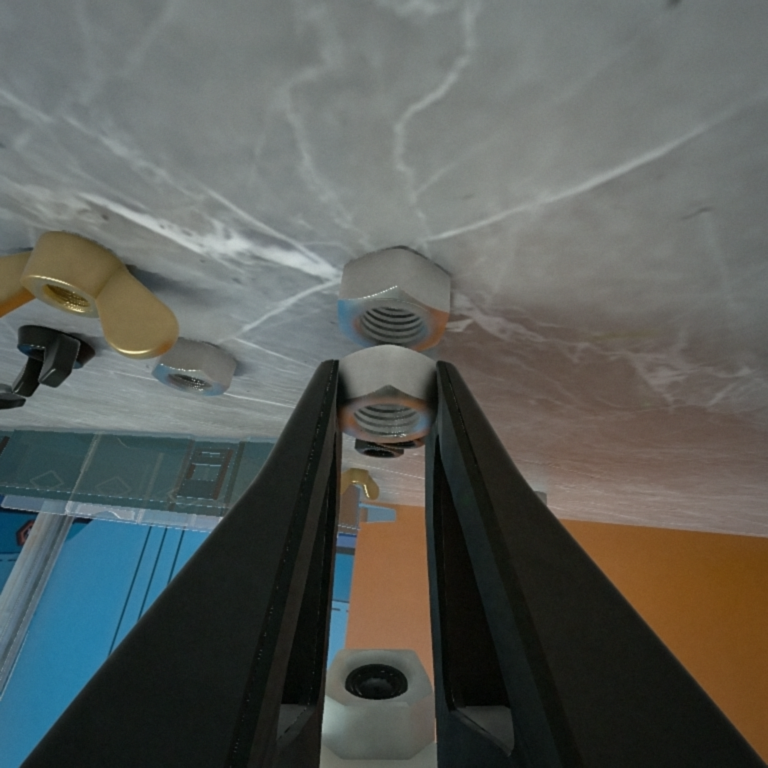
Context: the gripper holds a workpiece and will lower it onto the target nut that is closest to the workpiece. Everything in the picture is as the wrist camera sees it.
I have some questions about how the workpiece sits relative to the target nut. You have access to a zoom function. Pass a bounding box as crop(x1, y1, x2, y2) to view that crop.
crop(260, 230, 490, 460)
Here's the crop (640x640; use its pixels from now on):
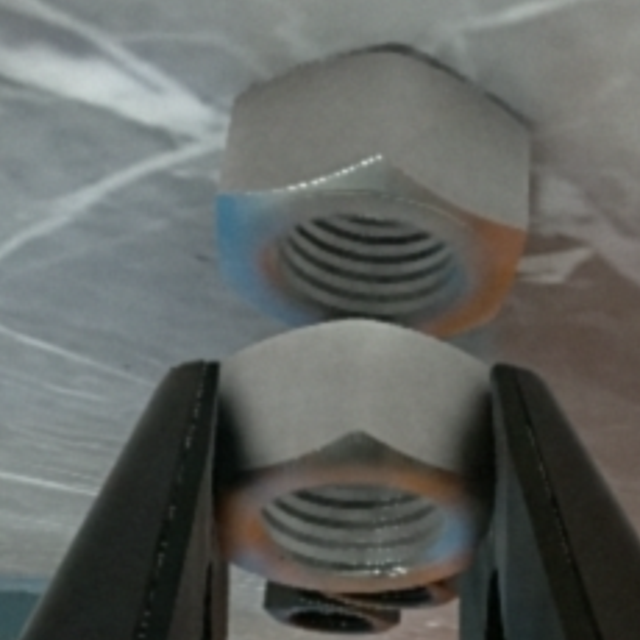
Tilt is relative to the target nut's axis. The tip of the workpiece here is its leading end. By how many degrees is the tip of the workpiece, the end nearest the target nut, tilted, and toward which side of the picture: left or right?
4.7° to the left
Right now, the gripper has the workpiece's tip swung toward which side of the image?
Left
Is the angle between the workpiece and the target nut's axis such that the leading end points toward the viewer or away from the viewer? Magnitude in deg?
9.1° away
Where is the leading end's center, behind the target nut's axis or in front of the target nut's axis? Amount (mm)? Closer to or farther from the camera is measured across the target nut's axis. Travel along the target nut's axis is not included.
8 mm behind
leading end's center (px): (352, 405)
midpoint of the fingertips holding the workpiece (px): (352, 415)
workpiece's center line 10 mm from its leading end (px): (352, 510)
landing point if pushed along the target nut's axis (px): (361, 325)
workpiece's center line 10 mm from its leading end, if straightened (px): (340, 517)
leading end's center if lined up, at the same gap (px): (354, 362)
